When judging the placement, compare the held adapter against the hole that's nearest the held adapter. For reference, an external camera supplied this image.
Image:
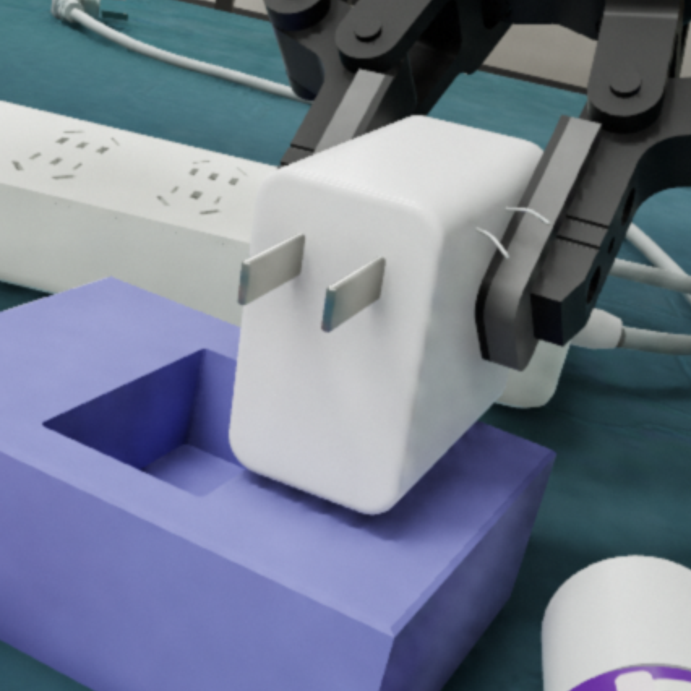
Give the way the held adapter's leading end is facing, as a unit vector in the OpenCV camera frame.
[-0.12, 0.90, 0.42]
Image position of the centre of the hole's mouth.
(203, 413)
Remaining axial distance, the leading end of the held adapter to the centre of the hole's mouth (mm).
4.8 mm
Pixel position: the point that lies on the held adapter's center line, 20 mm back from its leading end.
(390, 327)
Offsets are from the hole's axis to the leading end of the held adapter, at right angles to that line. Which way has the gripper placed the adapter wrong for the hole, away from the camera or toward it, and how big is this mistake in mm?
Toward the camera, 3.2 mm.
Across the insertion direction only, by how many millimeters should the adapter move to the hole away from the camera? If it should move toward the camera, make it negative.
+3.2 mm
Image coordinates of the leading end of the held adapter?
(372, 434)
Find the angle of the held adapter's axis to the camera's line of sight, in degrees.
62.7
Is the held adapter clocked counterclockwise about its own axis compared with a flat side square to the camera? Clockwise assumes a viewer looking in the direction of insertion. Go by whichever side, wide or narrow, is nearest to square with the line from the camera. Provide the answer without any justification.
no
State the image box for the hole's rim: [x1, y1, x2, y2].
[38, 347, 344, 498]
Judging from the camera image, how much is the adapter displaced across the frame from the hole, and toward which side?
29.3 mm toward the right
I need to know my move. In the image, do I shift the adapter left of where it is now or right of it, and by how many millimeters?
Left of it, 29.3 mm
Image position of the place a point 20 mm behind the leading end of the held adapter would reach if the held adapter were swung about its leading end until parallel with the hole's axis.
(400, 327)
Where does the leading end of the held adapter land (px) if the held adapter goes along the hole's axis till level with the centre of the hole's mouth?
(366, 459)
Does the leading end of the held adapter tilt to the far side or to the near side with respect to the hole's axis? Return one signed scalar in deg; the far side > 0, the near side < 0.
3.0
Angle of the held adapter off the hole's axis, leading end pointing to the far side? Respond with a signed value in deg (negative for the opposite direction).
3.0
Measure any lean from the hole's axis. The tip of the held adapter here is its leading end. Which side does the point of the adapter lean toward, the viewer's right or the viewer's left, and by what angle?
The viewer's right, 4.8°
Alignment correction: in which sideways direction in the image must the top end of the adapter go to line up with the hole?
Right
